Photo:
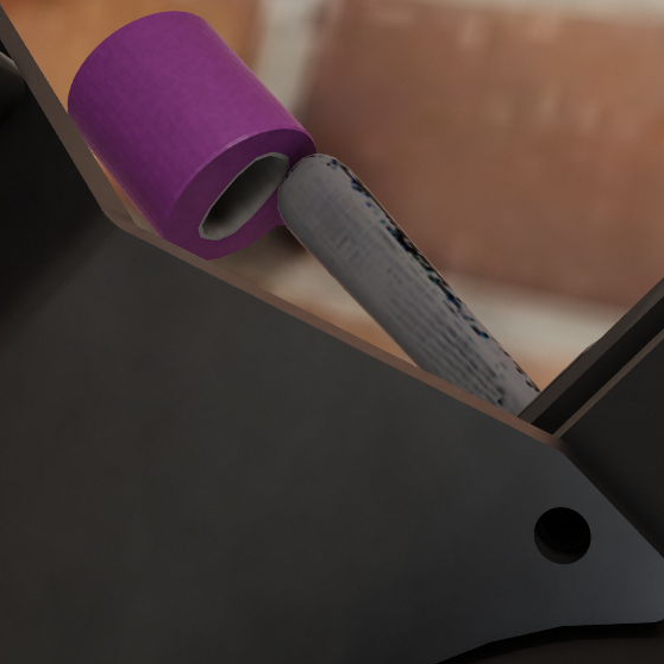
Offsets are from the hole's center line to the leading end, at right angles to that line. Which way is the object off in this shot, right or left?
It's off to the right.
